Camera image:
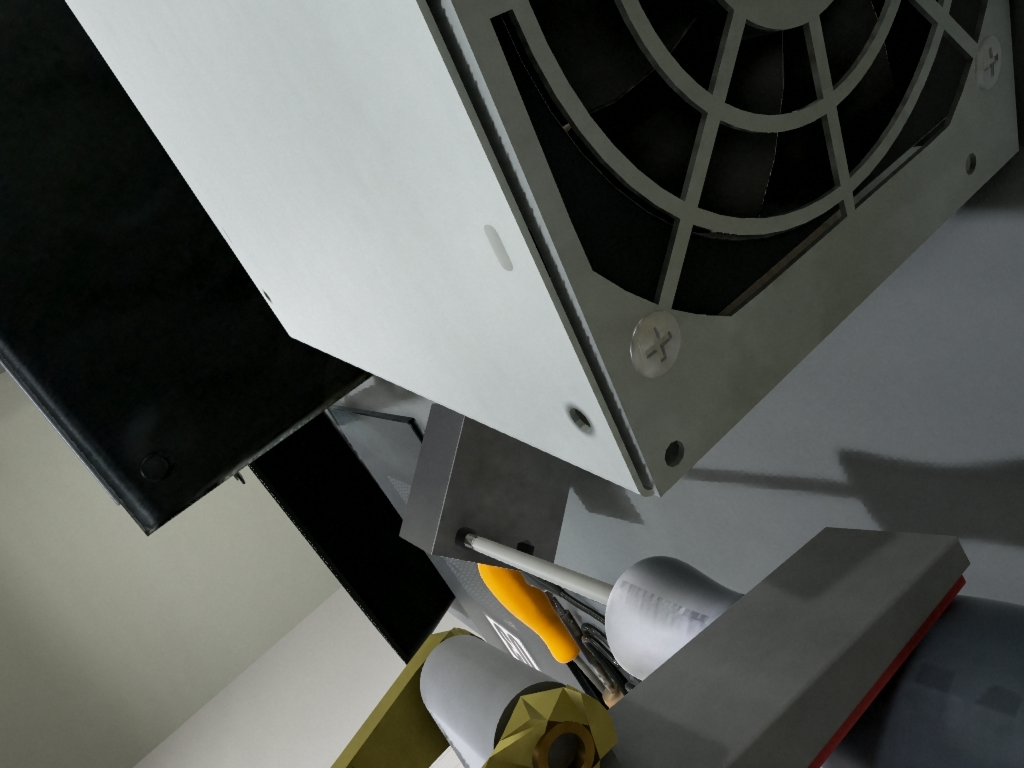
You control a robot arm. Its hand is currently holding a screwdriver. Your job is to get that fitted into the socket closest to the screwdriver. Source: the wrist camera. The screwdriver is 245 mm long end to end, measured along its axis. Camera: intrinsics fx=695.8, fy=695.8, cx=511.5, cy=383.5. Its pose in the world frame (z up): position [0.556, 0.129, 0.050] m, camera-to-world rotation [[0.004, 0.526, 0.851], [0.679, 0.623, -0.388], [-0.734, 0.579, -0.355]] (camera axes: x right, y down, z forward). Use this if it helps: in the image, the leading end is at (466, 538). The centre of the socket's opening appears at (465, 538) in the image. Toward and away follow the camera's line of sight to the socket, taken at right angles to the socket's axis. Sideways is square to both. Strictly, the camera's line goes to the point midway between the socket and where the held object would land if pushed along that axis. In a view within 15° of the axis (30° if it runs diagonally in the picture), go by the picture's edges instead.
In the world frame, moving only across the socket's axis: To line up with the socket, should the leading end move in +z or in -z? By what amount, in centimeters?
0.01 cm +z
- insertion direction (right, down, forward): [-0.40, 0.05, 0.92]
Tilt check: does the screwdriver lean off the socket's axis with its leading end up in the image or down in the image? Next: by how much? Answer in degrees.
1° down
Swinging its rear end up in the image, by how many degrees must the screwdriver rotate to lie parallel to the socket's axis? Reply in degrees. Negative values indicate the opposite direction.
-1
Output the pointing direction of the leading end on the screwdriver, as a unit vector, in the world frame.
[0.80, -0.60, 0.02]
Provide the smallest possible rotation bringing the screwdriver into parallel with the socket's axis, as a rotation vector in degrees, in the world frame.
[1, 1, 0]
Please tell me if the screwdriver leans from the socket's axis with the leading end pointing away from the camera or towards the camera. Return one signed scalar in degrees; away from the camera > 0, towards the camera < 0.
-1
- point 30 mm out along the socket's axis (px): (493, 551)
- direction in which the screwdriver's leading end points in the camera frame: [-0.42, 0.06, 0.91]
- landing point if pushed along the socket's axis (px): (465, 538)
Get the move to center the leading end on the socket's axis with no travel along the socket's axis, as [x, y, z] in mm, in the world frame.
[0.1, 0.2, 0.1]
